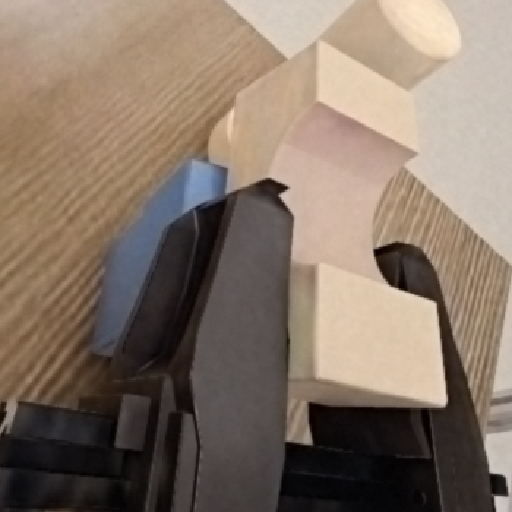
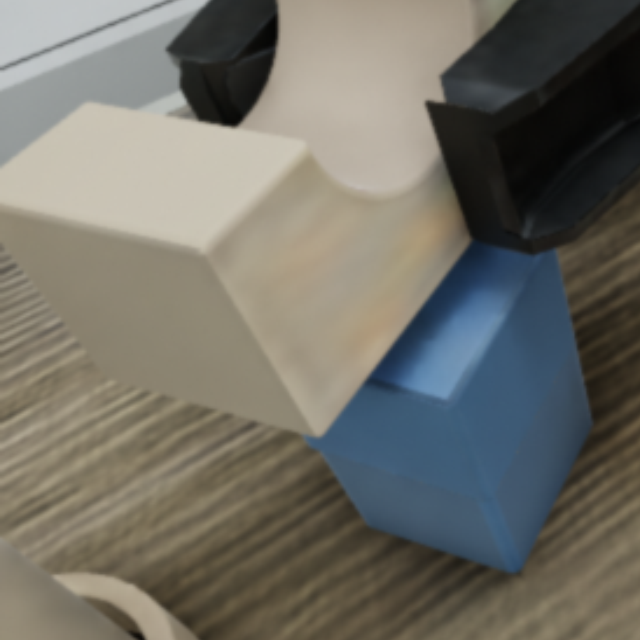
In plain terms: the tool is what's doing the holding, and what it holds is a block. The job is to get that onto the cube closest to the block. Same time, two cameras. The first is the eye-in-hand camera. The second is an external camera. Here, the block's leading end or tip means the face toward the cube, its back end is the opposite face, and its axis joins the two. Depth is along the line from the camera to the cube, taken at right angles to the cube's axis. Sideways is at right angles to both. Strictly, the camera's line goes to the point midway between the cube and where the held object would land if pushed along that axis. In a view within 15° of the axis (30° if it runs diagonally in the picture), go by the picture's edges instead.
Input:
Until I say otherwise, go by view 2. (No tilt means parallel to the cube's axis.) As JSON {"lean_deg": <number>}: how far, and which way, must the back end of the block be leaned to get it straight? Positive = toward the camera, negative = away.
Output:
{"lean_deg": 9}
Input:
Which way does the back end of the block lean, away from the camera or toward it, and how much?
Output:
Away from the camera, 9 degrees.
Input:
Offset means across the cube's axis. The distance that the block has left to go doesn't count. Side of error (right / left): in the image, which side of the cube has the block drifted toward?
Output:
Left
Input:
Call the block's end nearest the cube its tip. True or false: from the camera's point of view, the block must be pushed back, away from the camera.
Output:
False
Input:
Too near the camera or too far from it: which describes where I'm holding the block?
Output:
Too far from it.
